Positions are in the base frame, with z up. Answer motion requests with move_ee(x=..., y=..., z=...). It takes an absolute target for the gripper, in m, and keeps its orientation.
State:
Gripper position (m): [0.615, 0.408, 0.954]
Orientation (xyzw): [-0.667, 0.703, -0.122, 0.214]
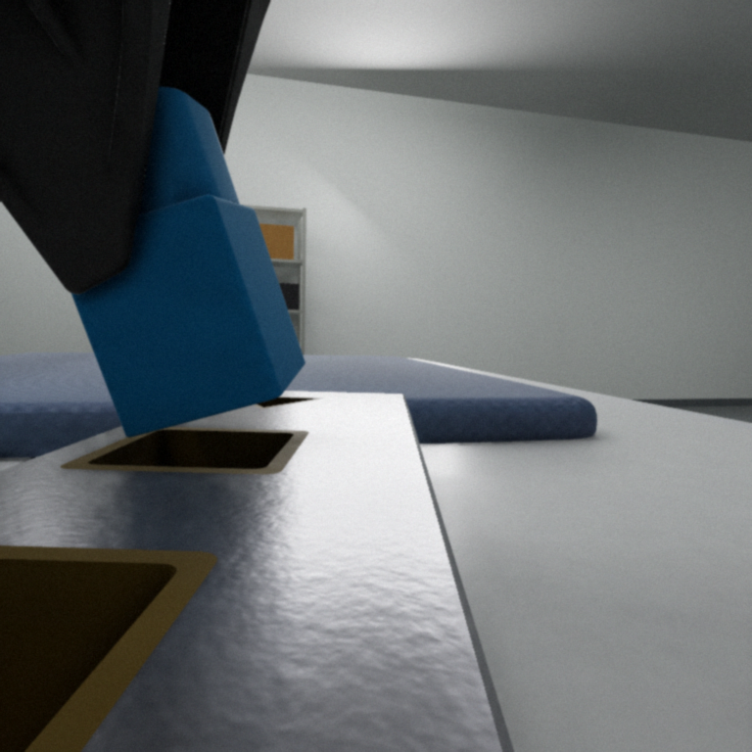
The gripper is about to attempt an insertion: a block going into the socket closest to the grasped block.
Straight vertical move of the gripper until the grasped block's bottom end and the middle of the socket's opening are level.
move_ee(x=0.615, y=0.408, z=0.943)
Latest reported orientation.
[-0.667, 0.703, -0.122, 0.214]
